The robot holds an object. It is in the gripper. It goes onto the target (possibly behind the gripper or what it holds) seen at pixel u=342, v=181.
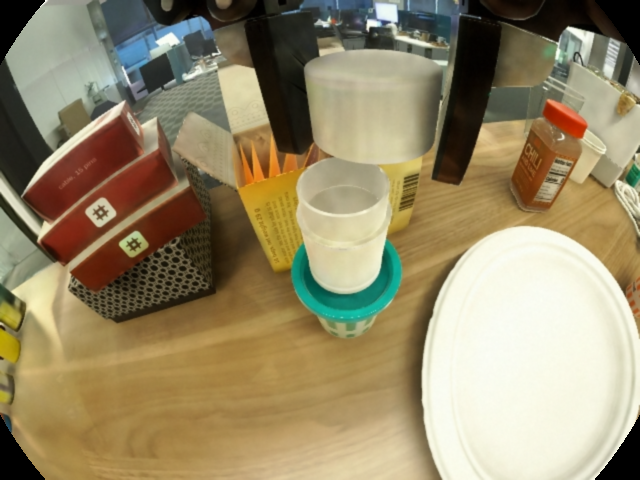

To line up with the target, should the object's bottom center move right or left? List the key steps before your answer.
Bottom at [373, 130], target at [342, 181]
Gap along the axis ≈ 18.0 mm
Pushed straight on, it lands at [372, 181]
Its miss has a component of 29.4 px right
Scale that way ≈ 3.19 px/mm
Offset = 29.4 / 3.19 = 9.2 mm
Final answer: Left
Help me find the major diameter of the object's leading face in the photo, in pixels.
121
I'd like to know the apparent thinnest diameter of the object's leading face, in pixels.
57
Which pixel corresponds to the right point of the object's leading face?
[432, 132]
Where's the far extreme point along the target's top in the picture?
[344, 155]
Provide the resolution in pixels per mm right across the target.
3.2
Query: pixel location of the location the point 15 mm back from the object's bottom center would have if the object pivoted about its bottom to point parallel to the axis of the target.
[374, 77]
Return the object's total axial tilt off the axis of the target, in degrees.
1
